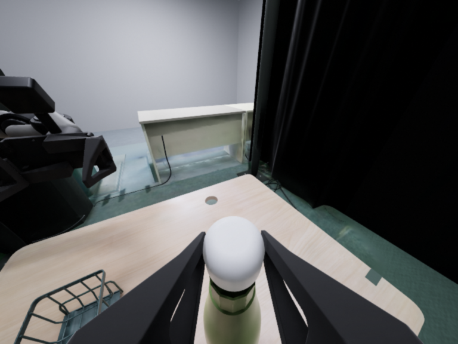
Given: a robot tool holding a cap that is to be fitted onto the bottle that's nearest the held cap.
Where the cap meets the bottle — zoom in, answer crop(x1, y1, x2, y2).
crop(170, 190, 300, 320)
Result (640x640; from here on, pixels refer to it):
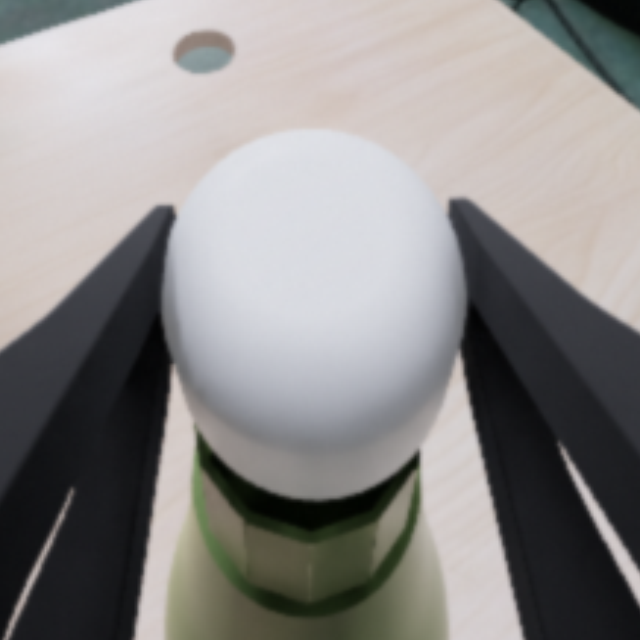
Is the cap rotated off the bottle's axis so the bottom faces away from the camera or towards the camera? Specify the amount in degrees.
away, 6°
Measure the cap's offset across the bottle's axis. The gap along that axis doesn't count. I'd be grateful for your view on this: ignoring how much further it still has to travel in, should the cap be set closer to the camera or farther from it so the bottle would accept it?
closer
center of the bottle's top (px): [307, 393]
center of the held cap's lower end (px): [312, 329]
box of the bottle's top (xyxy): [189, 279, 424, 542]
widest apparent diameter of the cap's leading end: 299 px
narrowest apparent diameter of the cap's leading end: 272 px
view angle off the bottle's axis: 24°
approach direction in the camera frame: [0.00, 0.85, 0.53]
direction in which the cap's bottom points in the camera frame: [0.01, 0.79, 0.62]
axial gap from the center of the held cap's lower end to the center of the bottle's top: 8.9 mm
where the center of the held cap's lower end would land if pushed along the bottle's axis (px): [312, 358]
